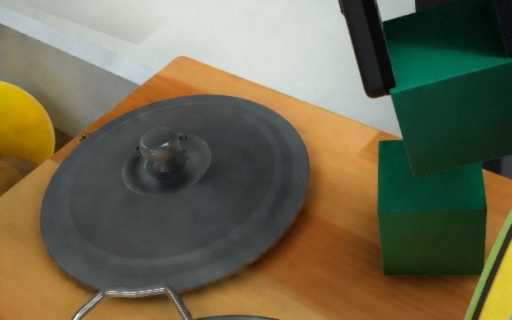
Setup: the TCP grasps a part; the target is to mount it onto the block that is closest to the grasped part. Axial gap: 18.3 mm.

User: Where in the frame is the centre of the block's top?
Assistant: (429, 172)
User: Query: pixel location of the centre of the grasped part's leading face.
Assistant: (460, 126)
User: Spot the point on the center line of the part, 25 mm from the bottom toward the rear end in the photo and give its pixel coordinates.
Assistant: (445, 54)
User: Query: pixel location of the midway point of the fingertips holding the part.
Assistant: (449, 70)
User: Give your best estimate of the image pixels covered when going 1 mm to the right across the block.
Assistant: 3.6
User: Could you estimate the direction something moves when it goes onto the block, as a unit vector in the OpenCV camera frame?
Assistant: [0.17, 0.71, 0.68]
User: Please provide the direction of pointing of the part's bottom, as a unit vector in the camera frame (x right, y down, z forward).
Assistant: [0.33, 0.68, 0.66]
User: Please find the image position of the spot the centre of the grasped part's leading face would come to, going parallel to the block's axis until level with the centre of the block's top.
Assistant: (459, 175)
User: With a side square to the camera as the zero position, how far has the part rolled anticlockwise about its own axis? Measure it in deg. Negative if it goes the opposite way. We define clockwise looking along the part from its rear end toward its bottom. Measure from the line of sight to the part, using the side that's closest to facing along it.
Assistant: 3
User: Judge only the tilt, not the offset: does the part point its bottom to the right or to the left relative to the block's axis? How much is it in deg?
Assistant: right, 9°
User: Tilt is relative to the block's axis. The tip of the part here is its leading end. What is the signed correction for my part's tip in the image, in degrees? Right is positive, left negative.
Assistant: -9°
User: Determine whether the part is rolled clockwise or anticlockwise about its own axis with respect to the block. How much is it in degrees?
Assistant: anticlockwise, 7°
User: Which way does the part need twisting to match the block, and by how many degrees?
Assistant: Clockwise, 7°
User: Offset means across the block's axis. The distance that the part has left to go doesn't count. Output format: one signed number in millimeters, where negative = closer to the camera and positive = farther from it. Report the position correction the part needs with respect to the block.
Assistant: 1.0
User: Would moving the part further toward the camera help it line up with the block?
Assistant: No
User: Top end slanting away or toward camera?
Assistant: toward
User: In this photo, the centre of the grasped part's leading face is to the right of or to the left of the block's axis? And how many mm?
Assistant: right, 8.2 mm
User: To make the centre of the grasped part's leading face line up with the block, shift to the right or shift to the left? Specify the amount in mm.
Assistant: left, 8.2 mm
